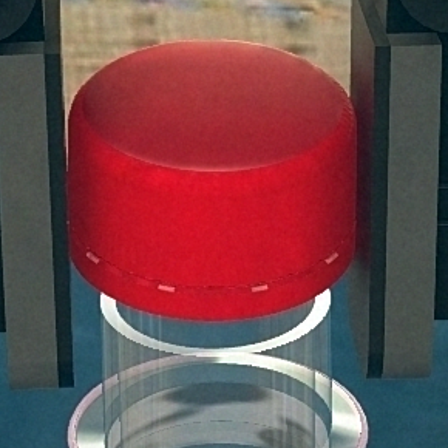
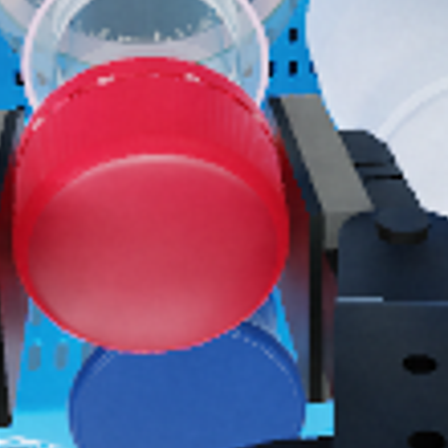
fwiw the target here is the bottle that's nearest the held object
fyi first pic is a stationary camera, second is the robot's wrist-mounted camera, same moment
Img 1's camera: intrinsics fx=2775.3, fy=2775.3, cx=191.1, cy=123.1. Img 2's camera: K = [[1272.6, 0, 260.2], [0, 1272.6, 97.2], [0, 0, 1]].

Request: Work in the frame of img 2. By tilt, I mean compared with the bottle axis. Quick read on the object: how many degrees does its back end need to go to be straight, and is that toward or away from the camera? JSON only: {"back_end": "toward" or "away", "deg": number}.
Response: {"back_end": "toward", "deg": 5}
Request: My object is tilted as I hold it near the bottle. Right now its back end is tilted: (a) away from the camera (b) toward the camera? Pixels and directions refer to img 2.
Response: a
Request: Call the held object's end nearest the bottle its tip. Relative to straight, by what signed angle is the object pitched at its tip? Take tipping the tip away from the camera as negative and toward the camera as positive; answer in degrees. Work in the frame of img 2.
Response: +5°
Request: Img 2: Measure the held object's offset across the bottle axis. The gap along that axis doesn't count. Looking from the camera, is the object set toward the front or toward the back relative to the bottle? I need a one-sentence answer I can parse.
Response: It is set toward the back.
